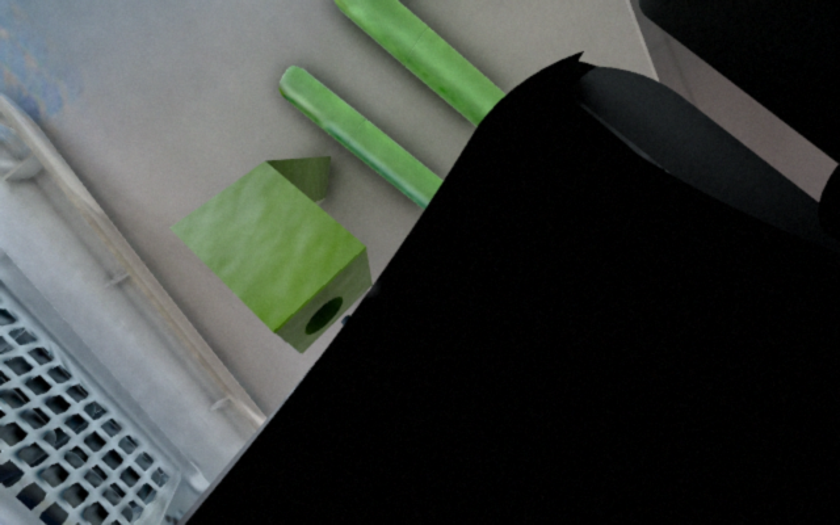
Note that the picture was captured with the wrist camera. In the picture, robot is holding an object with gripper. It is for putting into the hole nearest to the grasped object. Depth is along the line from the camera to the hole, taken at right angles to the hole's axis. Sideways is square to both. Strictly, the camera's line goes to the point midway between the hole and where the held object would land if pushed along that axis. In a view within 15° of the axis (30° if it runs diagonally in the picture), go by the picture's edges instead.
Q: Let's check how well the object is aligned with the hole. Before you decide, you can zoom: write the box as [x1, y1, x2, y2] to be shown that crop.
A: [270, 230, 410, 370]
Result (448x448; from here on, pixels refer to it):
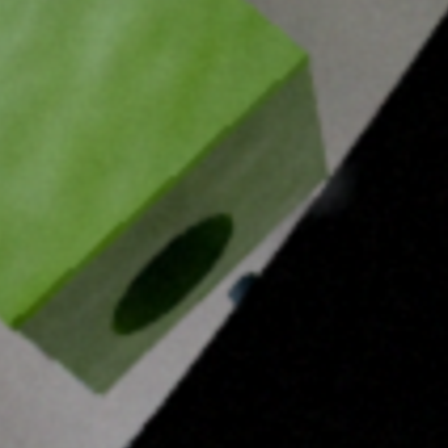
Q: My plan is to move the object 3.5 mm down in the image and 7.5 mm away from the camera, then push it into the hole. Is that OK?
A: No. That move goes the wrong way. Move the object 3.5 mm down in the image and 7.5 mm toward the camera. Then slide it straight in.
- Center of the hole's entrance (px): (175, 274)
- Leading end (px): (240, 284)
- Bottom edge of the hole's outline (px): (115, 334)
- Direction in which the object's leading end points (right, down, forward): [-0.76, -0.61, 0.23]
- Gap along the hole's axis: 3.0 mm
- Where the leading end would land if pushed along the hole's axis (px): (219, 264)
